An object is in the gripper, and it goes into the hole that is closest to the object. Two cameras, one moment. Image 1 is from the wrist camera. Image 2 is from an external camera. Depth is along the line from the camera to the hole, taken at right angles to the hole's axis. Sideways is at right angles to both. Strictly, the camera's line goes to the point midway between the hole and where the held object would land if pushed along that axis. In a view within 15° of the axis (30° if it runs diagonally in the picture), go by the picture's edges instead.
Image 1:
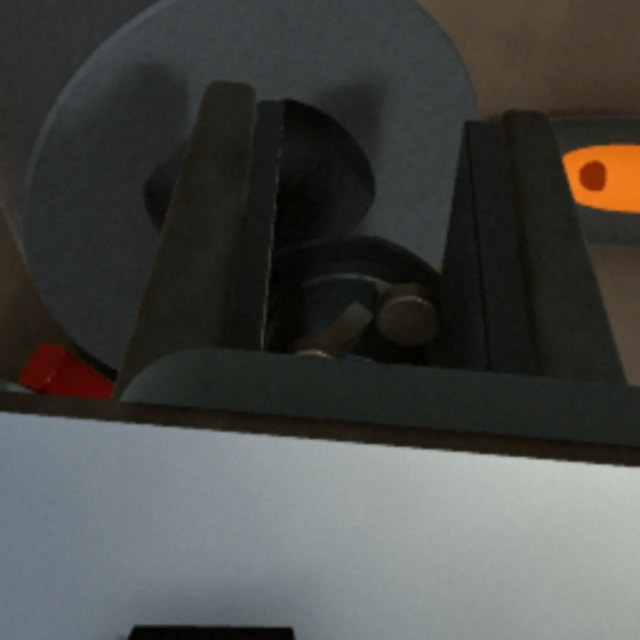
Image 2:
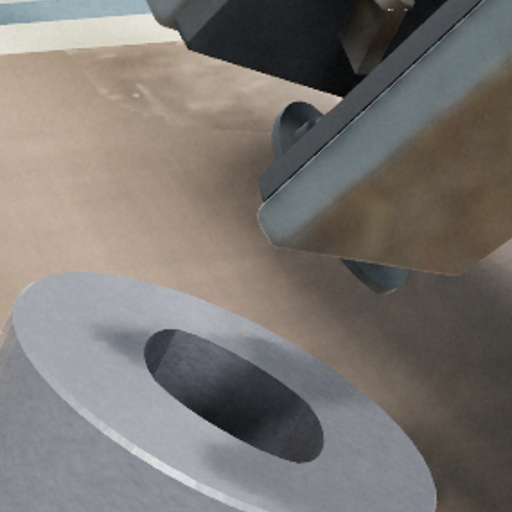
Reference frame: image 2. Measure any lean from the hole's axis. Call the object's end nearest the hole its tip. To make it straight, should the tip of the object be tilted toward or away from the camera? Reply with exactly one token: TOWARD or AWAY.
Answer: TOWARD
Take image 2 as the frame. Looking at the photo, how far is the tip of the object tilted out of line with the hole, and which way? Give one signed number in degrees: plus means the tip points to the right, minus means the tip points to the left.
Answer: -23°
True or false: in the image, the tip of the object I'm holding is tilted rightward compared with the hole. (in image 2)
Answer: False
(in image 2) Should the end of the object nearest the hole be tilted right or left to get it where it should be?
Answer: right
